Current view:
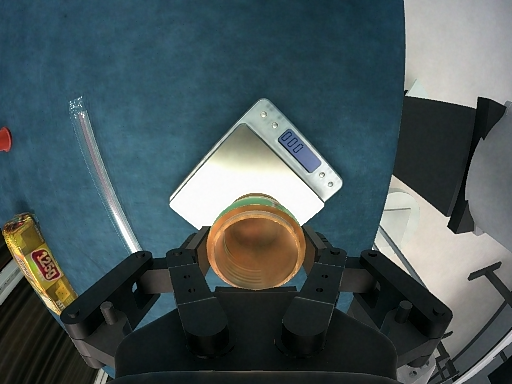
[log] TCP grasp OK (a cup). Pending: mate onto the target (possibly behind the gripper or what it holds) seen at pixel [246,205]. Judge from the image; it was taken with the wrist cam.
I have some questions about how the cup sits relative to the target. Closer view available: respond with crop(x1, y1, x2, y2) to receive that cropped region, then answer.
crop(110, 40, 390, 320)
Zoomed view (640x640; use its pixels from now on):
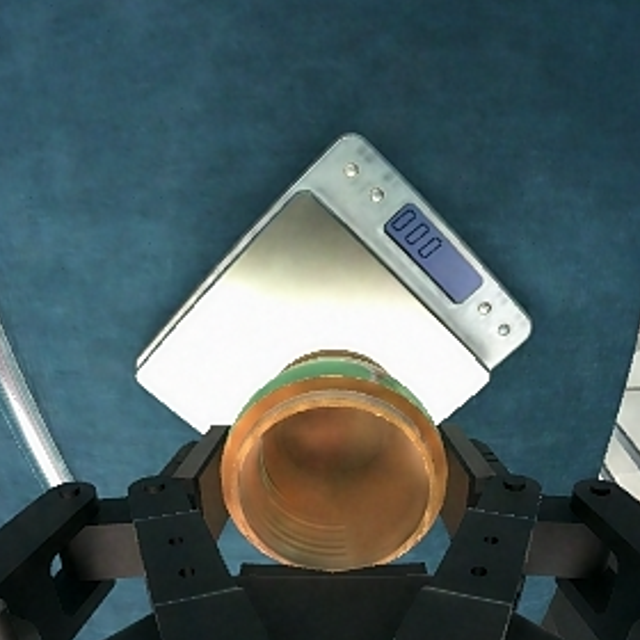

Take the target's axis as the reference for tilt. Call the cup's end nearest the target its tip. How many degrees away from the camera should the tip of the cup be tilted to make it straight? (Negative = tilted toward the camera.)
-10°

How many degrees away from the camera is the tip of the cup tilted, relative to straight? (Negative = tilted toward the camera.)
10°

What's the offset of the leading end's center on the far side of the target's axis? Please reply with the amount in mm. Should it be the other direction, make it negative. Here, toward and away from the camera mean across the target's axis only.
3.8

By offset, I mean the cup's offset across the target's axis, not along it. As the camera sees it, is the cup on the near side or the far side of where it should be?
the far side

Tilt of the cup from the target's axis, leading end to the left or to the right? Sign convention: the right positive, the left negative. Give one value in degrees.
1

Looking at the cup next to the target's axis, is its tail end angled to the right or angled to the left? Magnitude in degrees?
Left, 1 deg

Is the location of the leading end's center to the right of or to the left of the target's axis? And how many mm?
Right, 8.1 mm

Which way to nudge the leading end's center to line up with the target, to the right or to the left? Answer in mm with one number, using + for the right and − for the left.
-8.1

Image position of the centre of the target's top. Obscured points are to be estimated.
[311, 379]

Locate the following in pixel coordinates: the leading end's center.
[333, 417]

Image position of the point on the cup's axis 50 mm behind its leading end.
[334, 492]

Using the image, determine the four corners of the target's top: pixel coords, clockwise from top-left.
[303, 184], [497, 377], [318, 520], [128, 377]

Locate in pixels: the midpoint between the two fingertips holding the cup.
[334, 458]

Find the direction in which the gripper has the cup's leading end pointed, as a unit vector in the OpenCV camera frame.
[0.00, -0.25, 0.97]

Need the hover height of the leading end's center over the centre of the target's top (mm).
19.9 mm

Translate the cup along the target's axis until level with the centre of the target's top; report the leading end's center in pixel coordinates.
[333, 388]

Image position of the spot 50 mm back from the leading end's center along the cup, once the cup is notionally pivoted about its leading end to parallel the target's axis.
[335, 521]

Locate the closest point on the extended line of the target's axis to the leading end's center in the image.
[309, 407]

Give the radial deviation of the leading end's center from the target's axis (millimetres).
9.0 mm
